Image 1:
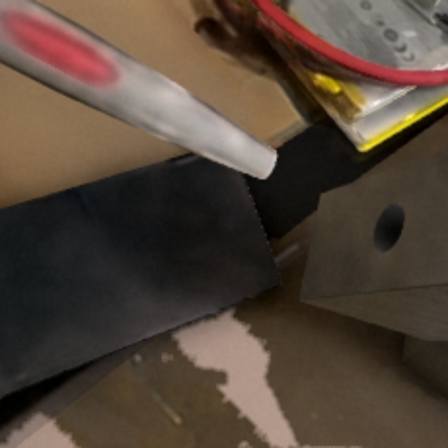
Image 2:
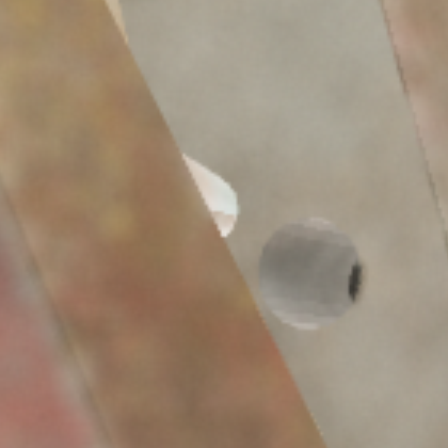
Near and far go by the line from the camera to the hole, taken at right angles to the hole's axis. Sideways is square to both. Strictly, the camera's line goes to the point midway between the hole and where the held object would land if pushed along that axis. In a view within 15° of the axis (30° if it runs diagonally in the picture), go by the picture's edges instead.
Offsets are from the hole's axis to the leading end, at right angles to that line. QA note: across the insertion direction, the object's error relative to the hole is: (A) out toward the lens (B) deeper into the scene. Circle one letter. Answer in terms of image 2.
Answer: A
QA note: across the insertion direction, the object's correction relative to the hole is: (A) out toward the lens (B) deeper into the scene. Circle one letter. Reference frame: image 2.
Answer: B
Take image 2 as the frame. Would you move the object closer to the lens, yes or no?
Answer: No
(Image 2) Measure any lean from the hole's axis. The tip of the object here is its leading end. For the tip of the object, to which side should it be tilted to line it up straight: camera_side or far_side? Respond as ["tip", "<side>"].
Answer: ["tip", "camera_side"]
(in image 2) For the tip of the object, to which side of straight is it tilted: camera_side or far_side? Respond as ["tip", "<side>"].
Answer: ["tip", "far_side"]
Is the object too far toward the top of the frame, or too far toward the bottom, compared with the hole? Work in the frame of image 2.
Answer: Too far toward the top
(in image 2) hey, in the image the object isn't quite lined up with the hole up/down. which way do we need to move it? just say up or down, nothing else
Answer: down
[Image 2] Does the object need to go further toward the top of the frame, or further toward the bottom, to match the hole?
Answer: Further toward the bottom
